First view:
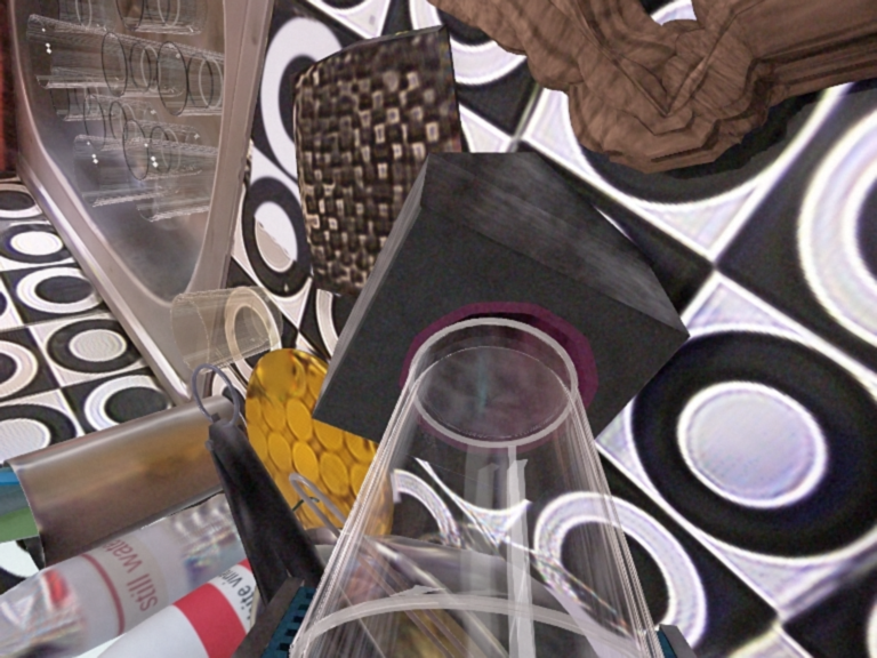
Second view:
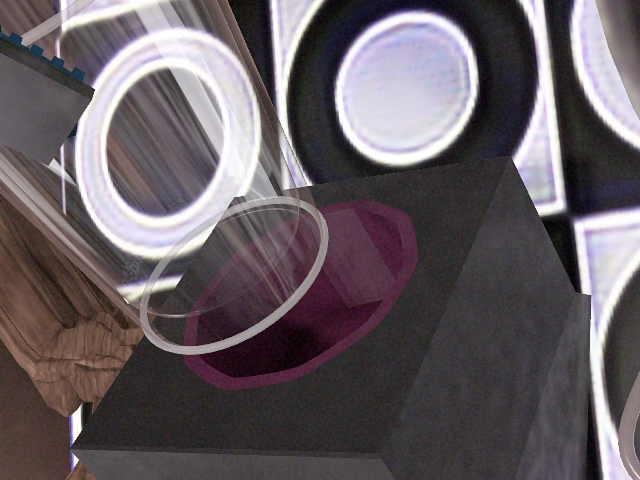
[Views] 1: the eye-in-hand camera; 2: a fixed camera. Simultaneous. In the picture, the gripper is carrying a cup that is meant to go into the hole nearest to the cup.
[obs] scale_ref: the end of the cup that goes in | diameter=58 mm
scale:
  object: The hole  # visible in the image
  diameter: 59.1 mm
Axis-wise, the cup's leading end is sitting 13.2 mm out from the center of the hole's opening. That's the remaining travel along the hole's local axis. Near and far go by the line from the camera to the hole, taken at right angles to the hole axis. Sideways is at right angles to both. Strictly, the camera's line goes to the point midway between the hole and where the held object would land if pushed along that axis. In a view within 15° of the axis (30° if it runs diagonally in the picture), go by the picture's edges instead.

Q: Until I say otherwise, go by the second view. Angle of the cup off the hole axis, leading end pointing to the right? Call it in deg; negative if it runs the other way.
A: -0.2
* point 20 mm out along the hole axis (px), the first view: (501, 426)
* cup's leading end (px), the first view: (491, 385)
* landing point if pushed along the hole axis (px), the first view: (490, 360)
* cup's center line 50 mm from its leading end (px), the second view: (126, 118)
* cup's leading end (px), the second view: (234, 274)
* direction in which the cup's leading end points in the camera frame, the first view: [0.11, -0.58, 0.81]
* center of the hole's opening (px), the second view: (296, 288)
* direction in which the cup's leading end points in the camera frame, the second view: [0.43, 0.70, 0.58]
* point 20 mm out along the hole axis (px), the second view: (258, 230)
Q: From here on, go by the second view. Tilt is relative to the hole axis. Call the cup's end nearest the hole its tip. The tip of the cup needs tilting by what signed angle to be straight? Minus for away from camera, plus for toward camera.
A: +4.4°
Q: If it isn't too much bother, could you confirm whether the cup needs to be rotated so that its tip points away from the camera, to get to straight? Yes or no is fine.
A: No
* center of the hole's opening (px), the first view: (498, 385)
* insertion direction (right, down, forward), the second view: [0.45, 0.73, 0.51]
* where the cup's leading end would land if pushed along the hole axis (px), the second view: (260, 311)
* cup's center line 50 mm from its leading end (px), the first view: (484, 524)
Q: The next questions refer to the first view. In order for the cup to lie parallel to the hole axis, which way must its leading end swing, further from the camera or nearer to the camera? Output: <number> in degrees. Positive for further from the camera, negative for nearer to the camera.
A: 1.2
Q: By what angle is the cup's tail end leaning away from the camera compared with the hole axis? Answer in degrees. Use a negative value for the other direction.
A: 1.2
